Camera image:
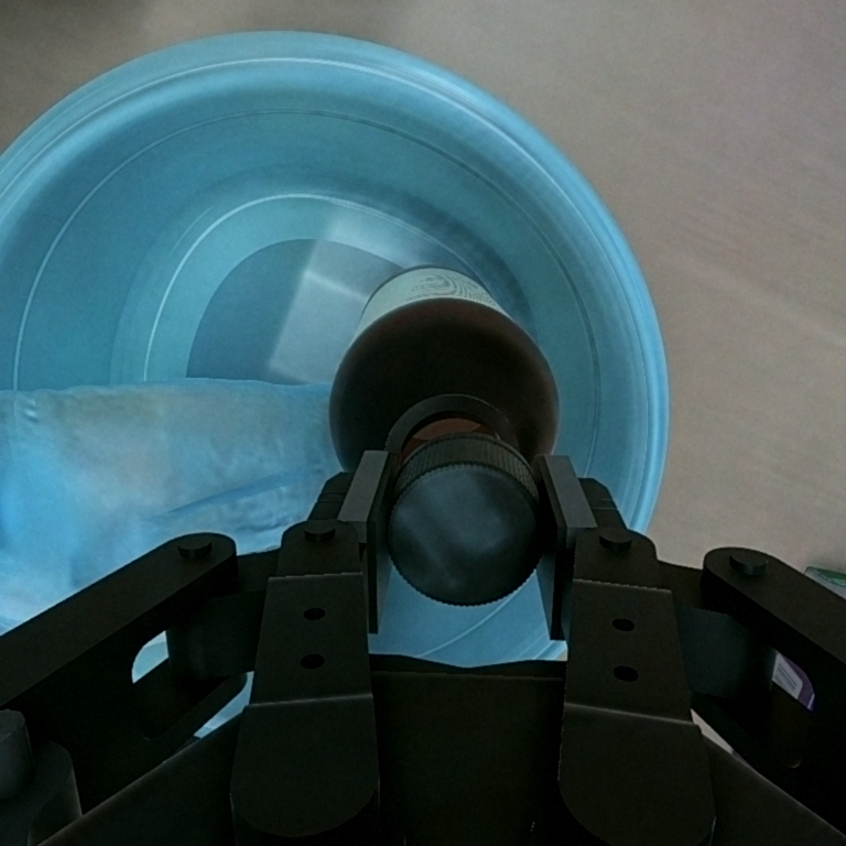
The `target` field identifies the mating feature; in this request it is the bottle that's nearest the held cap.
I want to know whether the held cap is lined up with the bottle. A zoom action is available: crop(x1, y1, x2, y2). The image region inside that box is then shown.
crop(350, 360, 670, 680)
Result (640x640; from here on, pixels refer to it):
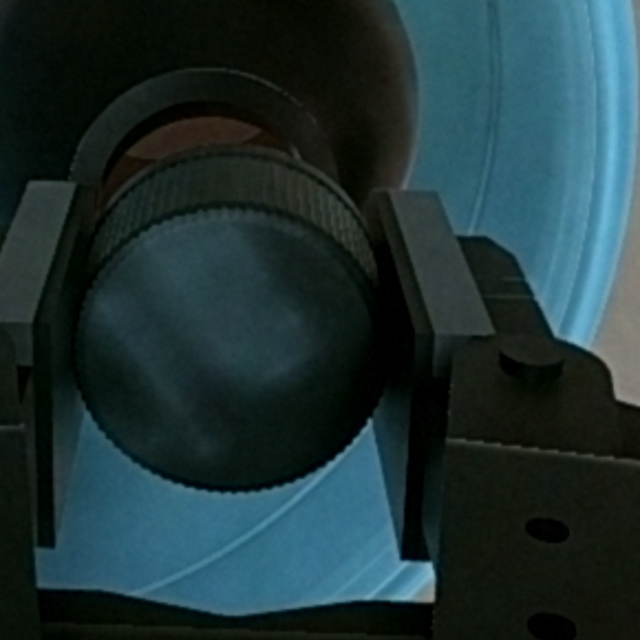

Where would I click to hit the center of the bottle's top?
(203, 202)

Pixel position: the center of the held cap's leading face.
(230, 283)

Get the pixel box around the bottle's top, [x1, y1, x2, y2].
[67, 70, 340, 327]

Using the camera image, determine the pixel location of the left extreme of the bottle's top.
(68, 224)

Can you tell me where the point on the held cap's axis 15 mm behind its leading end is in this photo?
(229, 345)

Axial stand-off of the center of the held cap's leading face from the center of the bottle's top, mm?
20.7 mm

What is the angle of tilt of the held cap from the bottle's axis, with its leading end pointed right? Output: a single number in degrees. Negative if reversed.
+4

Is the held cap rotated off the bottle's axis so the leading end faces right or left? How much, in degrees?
Right, 4°

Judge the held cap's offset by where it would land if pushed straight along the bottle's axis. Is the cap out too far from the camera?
Yes

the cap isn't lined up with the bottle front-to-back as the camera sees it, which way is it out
back, away from the camera
